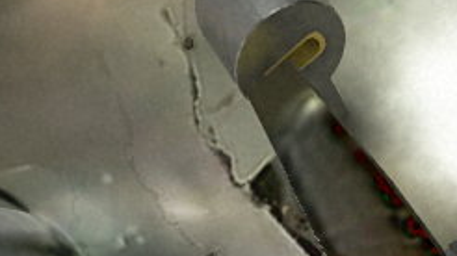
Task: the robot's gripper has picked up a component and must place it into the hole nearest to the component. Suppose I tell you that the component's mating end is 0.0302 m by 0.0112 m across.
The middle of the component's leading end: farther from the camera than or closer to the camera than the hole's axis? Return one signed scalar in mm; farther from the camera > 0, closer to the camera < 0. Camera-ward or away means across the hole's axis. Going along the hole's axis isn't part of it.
-14.6

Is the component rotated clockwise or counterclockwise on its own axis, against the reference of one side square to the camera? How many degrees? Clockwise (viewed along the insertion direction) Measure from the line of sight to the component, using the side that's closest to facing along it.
10° counterclockwise

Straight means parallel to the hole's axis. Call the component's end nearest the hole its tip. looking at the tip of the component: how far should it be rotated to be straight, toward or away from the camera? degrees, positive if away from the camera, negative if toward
-6°

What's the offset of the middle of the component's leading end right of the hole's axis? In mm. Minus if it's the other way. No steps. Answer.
-14.5

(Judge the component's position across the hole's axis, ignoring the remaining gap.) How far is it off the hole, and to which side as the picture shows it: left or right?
14.5 mm to the left

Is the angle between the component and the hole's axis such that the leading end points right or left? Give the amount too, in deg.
1° right
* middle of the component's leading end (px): (272, 81)
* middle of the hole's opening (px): (294, 62)
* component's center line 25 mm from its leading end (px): (298, 122)
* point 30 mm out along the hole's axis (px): (326, 109)
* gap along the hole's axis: 12.0 mm
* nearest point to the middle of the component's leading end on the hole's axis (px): (307, 81)
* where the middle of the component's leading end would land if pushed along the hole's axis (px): (258, 61)
